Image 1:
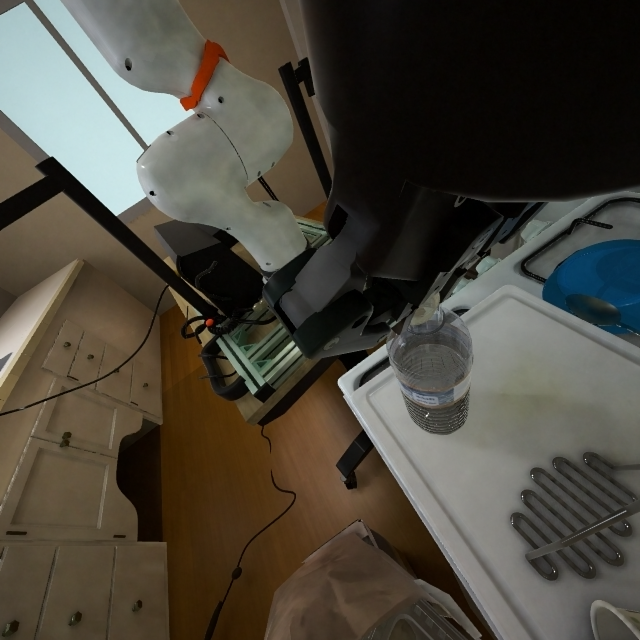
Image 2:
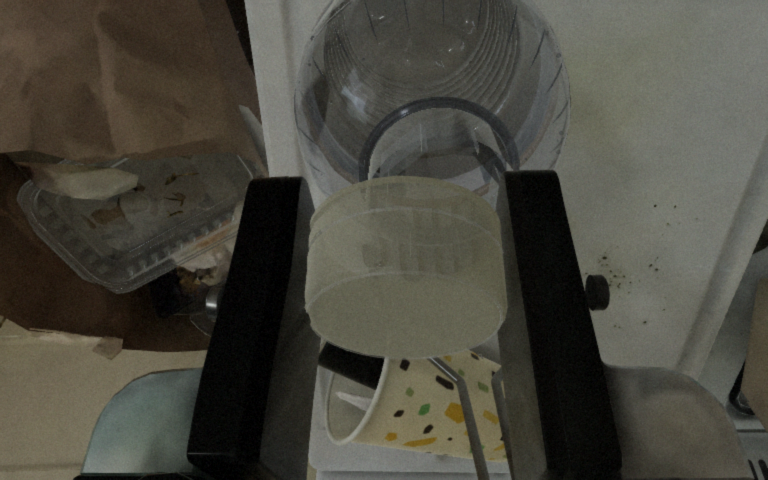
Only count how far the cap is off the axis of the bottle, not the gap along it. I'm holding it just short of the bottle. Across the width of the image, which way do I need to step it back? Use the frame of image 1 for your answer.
To the right.
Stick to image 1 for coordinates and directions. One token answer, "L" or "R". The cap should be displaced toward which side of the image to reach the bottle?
R
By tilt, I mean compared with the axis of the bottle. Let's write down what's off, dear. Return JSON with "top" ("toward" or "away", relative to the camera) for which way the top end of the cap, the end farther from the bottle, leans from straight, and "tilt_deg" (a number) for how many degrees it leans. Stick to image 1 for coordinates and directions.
{"top": "toward", "tilt_deg": 20}
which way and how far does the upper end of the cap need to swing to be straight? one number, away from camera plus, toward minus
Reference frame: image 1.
+20°
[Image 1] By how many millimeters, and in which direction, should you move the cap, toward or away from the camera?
3.5 mm away from the camera
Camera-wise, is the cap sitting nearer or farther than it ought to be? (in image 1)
nearer
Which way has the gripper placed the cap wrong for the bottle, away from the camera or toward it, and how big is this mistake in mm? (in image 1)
Toward the camera, 3.5 mm.
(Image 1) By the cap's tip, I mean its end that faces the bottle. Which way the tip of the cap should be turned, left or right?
It should be turned to the right.
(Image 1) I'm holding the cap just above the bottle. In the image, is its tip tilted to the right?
No
